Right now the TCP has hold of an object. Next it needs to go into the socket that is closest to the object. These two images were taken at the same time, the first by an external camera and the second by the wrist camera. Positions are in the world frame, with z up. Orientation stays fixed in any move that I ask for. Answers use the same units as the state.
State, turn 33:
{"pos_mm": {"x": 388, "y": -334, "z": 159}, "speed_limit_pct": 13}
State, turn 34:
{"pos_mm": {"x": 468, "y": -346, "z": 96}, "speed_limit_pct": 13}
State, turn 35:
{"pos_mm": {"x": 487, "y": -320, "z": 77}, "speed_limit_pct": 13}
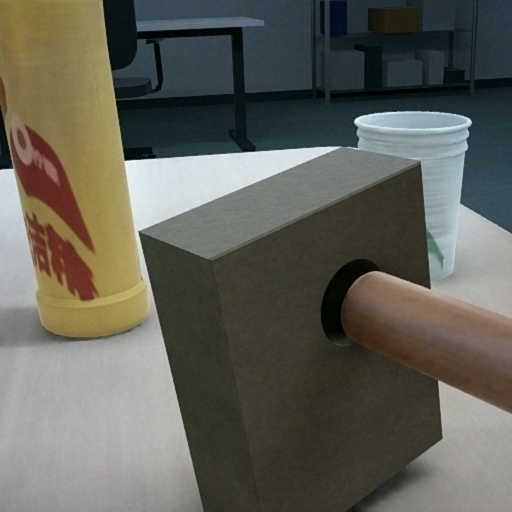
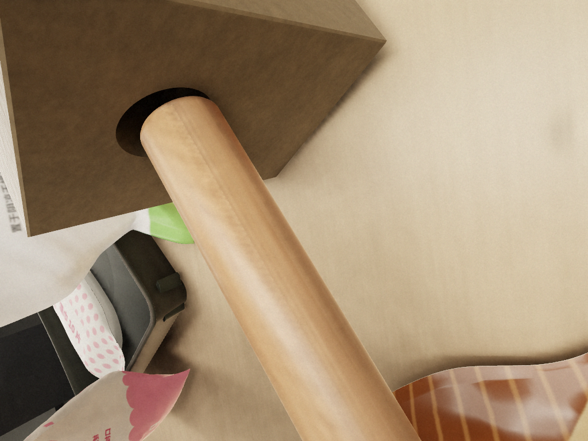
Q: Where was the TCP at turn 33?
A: {"x": 388, "y": -334, "z": 159}
